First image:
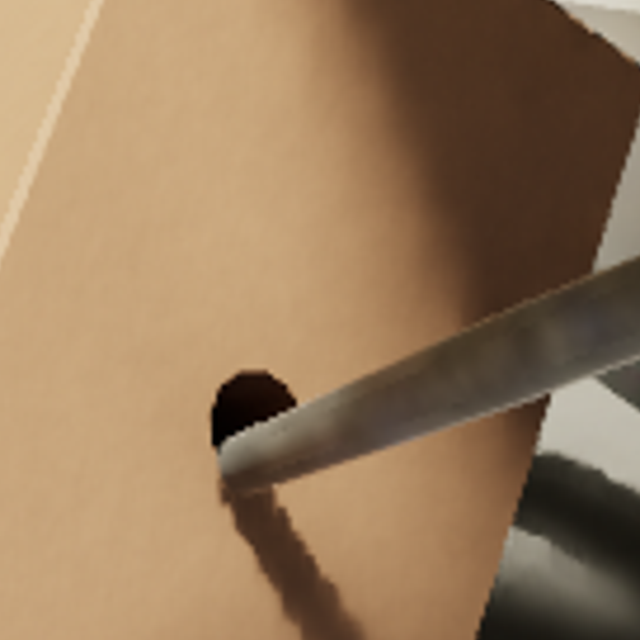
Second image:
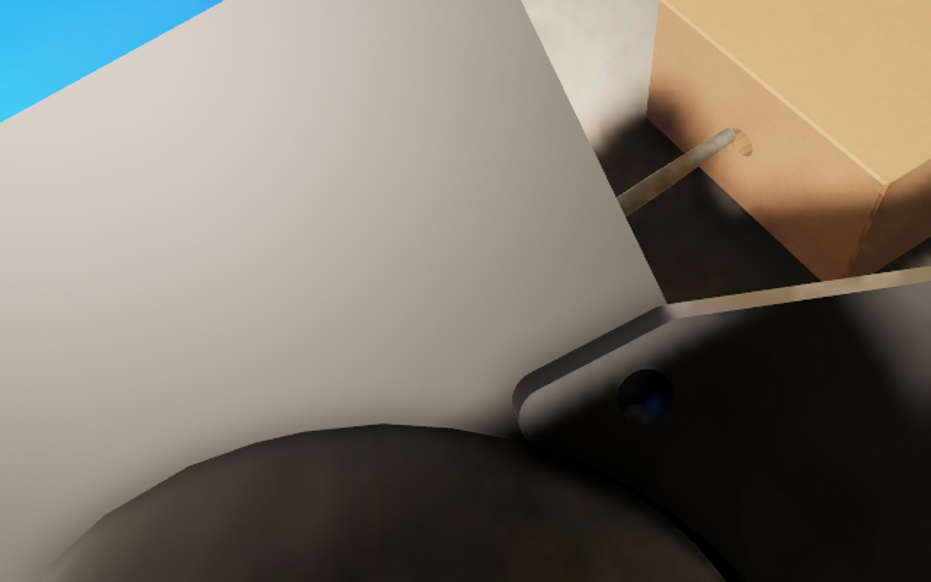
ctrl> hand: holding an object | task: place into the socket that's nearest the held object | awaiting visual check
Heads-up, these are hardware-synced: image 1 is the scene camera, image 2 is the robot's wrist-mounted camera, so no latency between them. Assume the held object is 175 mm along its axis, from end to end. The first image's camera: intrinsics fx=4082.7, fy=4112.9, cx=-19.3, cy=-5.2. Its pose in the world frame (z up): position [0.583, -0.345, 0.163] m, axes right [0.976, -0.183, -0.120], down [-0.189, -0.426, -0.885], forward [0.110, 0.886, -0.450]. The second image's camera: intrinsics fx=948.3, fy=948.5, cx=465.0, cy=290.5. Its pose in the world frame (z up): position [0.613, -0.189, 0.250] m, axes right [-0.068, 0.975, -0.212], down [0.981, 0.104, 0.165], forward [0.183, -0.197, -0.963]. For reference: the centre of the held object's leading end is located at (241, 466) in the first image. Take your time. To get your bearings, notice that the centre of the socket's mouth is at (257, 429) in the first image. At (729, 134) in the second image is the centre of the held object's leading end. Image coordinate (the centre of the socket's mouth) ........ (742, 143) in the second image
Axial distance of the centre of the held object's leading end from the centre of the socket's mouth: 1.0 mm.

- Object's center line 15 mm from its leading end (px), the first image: (430, 390)
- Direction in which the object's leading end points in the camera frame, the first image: [-0.54, 0.32, 0.78]
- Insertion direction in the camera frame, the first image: [-0.54, 0.22, 0.81]
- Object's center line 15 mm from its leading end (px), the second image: (676, 170)
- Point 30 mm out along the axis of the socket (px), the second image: (622, 211)
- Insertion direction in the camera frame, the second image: [0.84, -0.48, 0.24]
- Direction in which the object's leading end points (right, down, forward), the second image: [0.79, -0.52, 0.33]
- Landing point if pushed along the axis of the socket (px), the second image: (733, 132)
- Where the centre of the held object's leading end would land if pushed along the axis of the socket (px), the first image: (229, 468)

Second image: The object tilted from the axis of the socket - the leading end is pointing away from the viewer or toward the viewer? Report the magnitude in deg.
5 degrees away

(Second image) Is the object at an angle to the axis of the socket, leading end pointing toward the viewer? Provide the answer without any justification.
No

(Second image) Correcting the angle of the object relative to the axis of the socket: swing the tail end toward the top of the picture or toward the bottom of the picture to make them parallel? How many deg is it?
4 degrees up

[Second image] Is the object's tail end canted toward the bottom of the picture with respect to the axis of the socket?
Yes

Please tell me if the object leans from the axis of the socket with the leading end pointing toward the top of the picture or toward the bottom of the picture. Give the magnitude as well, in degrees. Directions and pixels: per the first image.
6 degrees down

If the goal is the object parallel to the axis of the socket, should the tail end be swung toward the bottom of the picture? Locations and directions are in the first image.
Yes

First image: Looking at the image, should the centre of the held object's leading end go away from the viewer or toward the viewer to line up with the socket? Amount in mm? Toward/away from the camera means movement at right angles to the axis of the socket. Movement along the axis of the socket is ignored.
2 mm away

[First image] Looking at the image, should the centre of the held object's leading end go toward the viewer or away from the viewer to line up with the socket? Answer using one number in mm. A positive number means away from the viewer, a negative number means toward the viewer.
+2
